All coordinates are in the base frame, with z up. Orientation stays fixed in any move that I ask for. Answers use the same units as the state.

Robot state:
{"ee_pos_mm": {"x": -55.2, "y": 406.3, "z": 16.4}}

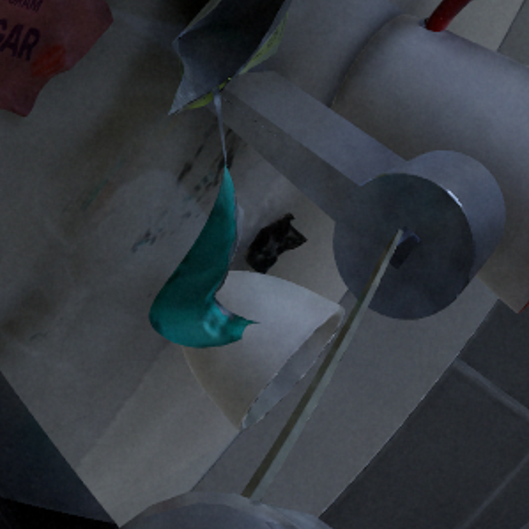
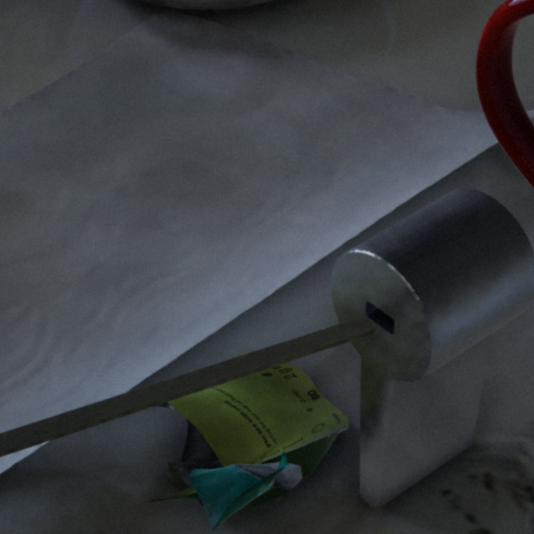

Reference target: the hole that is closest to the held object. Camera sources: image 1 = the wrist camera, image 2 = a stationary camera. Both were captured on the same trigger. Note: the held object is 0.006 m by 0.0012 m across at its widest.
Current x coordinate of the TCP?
-55.2
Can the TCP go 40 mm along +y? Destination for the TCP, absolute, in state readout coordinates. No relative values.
{"x": -55.2, "y": 446.3, "z": 16.4}
